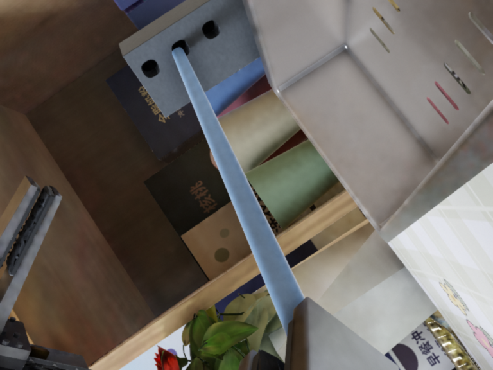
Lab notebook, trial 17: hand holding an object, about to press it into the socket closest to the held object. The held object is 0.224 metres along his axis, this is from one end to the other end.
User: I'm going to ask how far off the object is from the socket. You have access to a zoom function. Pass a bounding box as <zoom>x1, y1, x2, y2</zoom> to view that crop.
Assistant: <zoom>130, 10, 230, 110</zoom>
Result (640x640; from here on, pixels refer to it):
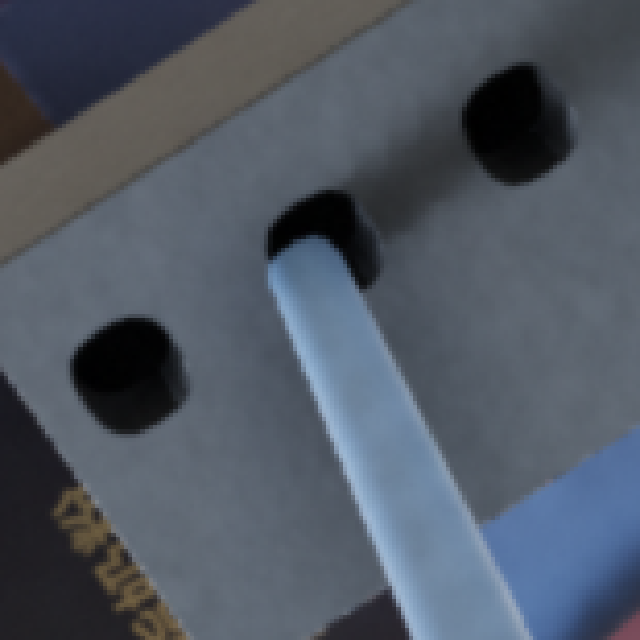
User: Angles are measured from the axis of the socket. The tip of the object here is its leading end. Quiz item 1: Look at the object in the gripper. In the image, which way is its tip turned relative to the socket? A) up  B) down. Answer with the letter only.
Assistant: A
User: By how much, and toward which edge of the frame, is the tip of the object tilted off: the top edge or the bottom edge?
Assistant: 11° toward the top edge
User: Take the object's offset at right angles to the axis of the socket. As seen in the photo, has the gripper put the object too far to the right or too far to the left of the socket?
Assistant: It has put it too far to the left.
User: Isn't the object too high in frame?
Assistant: No
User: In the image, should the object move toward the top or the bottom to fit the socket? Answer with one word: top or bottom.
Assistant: top
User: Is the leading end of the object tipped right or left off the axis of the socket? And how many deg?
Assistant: left, 1°
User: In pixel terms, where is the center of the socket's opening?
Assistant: (325, 250)
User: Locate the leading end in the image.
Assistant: (305, 269)
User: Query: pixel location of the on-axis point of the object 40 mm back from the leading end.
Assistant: (438, 565)
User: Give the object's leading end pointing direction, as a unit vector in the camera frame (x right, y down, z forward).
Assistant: [-0.28, -0.60, 0.75]
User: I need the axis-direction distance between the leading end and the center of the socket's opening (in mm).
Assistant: 1.6 mm
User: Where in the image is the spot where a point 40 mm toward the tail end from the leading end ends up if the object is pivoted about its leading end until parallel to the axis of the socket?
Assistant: (425, 432)
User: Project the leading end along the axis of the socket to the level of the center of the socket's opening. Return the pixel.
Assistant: (301, 263)
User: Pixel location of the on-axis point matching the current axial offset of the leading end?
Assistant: (330, 256)
